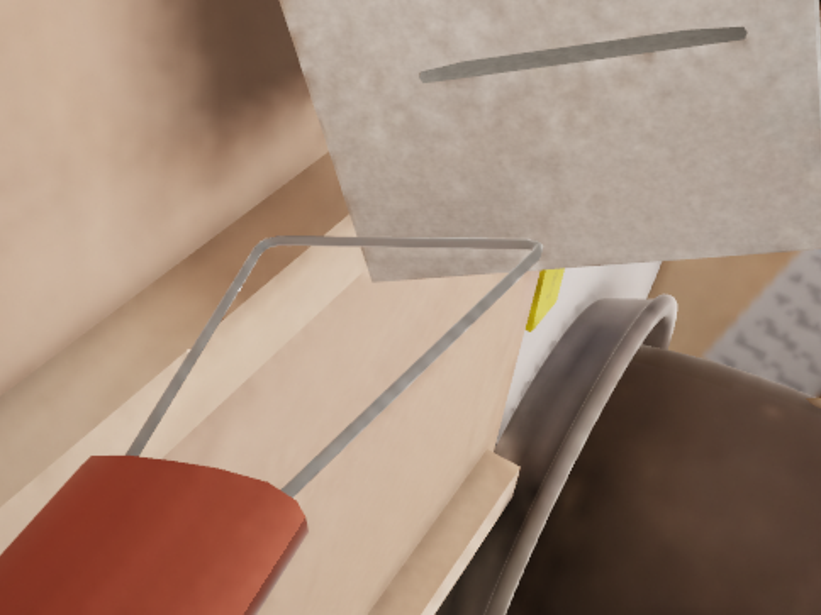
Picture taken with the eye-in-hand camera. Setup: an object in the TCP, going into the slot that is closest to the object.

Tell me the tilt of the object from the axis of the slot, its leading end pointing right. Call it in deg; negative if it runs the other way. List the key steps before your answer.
Leading end at (397, 239)
50 mm back along its center line: (186, 515)
If it were straight, that would be at (288, 553)
The difference has a component of 110.4 px left
At about 10.53 px/mm, that's 110.4 / 10.53 = 10.5 mm
Its back end leans asin(10.5 / 50) = 12° that way, so its leading end points right
Answer: 12
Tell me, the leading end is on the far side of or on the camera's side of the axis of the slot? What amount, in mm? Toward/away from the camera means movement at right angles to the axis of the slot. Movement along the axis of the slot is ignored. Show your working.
Leading end at (397, 239), slot at (574, 54)
Gap along the axis ≈ 18.1 mm
Pushed straight in, it lands at (422, 165)
Its miss has a component of 144.5 px away from the camera
Scale that way ≈ 6.33 px/mm
Offset = 144.5 / 6.33 = 22.8 mm
Answer: 22.8 mm to the far side
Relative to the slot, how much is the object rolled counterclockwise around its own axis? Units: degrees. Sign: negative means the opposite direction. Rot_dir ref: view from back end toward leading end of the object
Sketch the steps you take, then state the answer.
Across its leading end, its midline runs from (269, 237) to (543, 240)
Matched to the slot, that would run from (269, 235) to (544, 243)
So it's rolled about 1° counterclockwise
Answer: 1
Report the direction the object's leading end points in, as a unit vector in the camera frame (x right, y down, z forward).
[0.42, -0.51, 0.75]
